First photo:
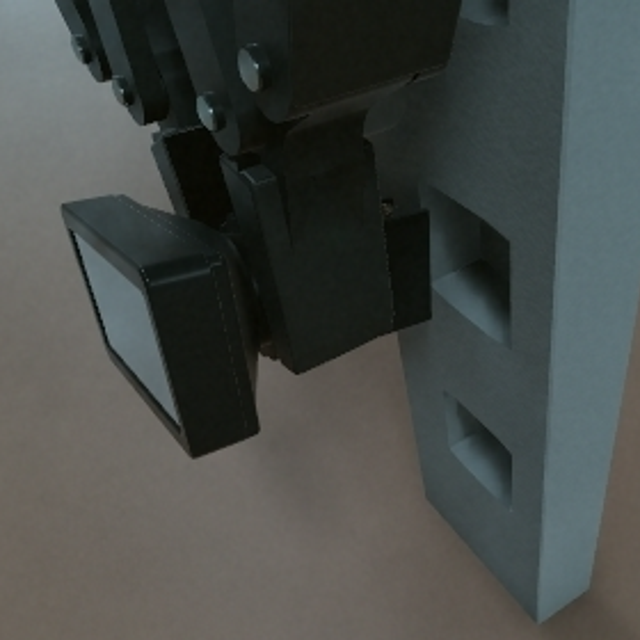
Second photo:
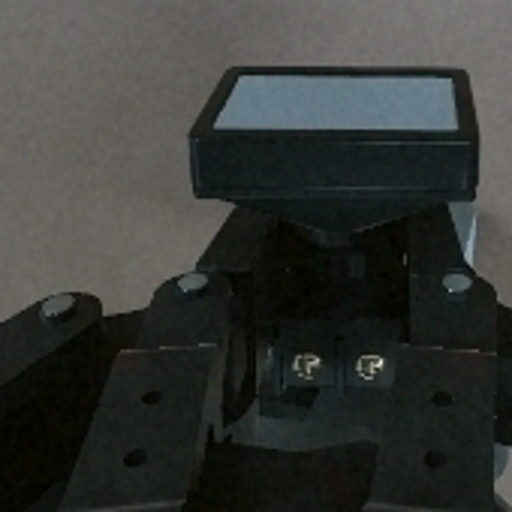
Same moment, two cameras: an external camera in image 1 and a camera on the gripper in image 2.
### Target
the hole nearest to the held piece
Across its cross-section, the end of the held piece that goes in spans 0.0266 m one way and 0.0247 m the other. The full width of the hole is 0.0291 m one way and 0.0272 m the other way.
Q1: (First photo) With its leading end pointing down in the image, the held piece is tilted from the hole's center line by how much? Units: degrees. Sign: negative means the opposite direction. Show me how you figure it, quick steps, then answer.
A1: Leading end at (394, 251)
50 mm back along its center line: (170, 311)
If it were straight, that would be at (183, 355)
The difference has a component of 42.0 px up in the image
At about 5.51 px/mm, that's 42.0 / 5.51 = 7.6 mm
Its rear end leans asin(7.6 / 50) = 9° that way, so its leading end points down in the image
So: 9
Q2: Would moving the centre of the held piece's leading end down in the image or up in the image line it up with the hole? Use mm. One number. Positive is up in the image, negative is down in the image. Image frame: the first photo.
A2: -9.1
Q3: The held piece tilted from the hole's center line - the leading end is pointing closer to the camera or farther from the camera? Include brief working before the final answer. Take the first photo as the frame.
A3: If it were straight, the held piece would be seen about 67° from end-on
It's seen about 58° from end-on
Its rear end leans 67 - 58 = 9° closer to the camera, so its leading end points farther from the camera
So: farther
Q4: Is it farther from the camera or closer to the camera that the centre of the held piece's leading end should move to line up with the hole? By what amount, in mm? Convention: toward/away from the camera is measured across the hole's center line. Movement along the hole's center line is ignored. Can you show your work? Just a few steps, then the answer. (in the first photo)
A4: The first photo: leading end at (394, 251), hole at (464, 266)
The second photo: leading end at (345, 354), hole at (257, 371)
Let g be the gap along the axis, d the offset away from the first photo's camera, and s the offset downward in the first photo
s ≈ -9.1 mm
In the first photo it looks 12.3 mm out along the axis: 0.89 g + 0.46 d + 0.02 s = 12.3
In the second photo it looks 18.2 mm across the axis (right is positive): 0.94 d - 0.34 s = 18.2
Solving: g = 5.7 mm, d = 16.1 mm
So: closer, 16.1 mm
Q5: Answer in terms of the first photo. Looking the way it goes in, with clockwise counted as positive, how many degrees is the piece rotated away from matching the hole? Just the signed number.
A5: -11
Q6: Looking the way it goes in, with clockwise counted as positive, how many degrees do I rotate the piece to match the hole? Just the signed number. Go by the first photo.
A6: +11
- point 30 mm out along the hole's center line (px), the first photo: (336, 332)
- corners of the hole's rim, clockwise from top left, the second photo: (220, 327), (339, 351), (302, 425), (163, 395)
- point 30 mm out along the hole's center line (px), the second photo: (267, 233)
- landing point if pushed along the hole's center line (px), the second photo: (343, 380)
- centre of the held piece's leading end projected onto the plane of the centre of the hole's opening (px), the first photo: (416, 240)
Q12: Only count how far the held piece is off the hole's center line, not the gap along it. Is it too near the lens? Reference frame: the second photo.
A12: Yes
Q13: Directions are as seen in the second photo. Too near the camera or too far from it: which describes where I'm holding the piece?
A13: Too near the camera.
